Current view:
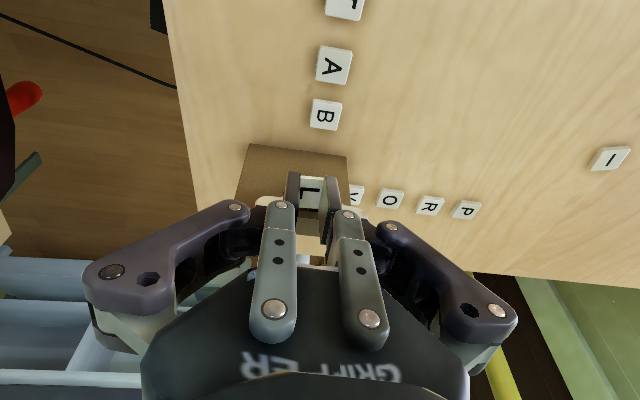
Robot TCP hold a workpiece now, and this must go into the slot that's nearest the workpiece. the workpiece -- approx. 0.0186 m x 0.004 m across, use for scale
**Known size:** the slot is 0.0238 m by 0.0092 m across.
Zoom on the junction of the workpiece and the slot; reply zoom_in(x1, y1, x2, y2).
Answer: zoom_in(250, 160, 360, 270)
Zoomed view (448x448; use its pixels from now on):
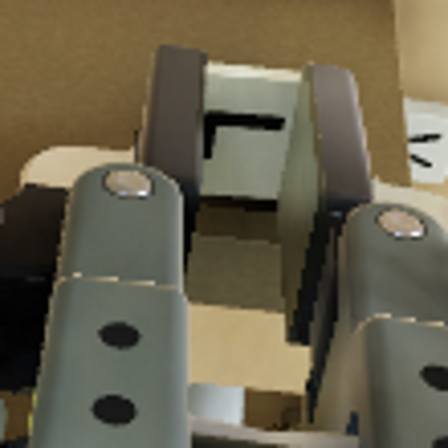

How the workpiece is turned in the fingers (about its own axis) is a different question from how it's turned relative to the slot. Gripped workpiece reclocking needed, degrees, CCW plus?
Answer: -8°

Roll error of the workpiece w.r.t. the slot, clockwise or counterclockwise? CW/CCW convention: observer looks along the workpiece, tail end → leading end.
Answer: counterclockwise

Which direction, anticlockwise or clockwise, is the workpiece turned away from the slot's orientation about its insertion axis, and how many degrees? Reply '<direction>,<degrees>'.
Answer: anticlockwise,7

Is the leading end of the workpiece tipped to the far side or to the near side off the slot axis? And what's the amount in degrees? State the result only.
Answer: 20° to the near side

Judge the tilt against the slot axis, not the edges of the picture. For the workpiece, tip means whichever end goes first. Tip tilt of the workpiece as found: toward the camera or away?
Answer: As found, the tip is tilted 20° toward the camera.

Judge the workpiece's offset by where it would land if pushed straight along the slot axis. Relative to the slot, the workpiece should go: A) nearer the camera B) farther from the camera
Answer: B

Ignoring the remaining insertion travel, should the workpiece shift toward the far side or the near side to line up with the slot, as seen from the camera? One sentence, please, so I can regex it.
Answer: It should shift toward the far side.
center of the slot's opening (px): (260, 188)
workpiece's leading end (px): (228, 191)
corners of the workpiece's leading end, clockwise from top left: (162, 180), (288, 189), (293, 202), (165, 193)
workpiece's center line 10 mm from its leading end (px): (239, 128)
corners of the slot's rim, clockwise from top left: (181, 156), (339, 175), (341, 221), (177, 202)
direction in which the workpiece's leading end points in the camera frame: [-0.18, 0.89, 0.42]
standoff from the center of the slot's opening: 1.9 mm
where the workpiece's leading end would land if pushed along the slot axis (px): (226, 199)
